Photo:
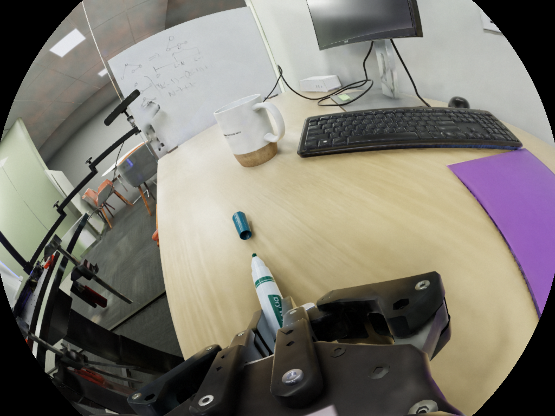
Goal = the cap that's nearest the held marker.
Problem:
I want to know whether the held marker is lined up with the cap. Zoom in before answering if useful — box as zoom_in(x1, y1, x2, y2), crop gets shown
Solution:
zoom_in(190, 200, 290, 300)
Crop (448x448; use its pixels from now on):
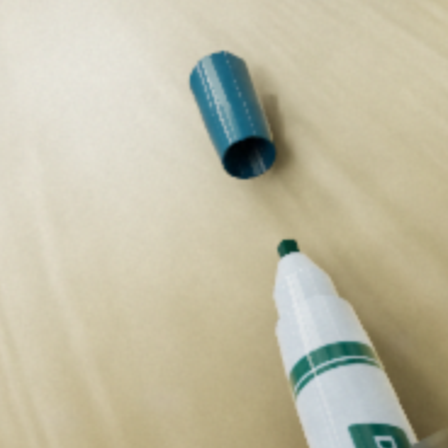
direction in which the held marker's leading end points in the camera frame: [-0.33, -0.49, 0.81]
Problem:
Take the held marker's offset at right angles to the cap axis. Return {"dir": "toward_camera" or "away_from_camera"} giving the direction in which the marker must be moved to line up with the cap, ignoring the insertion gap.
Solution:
{"dir": "away_from_camera"}
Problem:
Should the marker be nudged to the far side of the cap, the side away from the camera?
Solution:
Yes
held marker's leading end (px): (283,242)
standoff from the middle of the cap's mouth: 33.8 mm
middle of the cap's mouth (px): (249,158)
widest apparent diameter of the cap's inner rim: 53 px
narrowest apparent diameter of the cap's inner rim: 39 px
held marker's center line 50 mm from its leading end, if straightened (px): (363,432)
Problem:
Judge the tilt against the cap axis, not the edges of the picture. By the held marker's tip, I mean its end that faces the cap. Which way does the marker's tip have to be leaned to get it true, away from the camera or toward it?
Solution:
Toward
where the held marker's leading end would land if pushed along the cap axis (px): (245,146)
